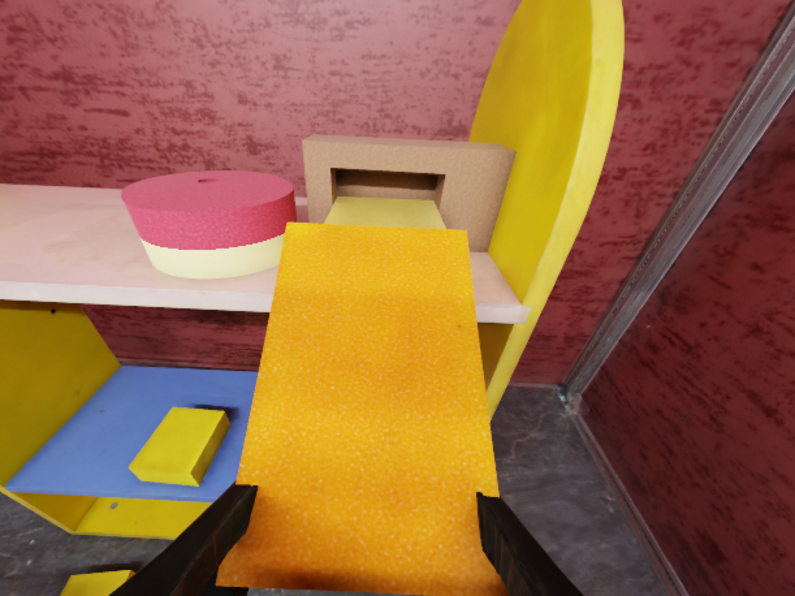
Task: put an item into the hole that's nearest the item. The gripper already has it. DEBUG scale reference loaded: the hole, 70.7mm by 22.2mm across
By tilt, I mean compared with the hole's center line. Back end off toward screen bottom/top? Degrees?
Toward screen bottom, 26°
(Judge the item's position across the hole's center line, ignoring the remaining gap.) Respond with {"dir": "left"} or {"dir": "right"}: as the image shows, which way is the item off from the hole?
{"dir": "left"}
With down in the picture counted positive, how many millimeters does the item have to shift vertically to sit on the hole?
-2.1 mm
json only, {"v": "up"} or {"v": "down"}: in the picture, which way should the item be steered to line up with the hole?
{"v": "up"}
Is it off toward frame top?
No
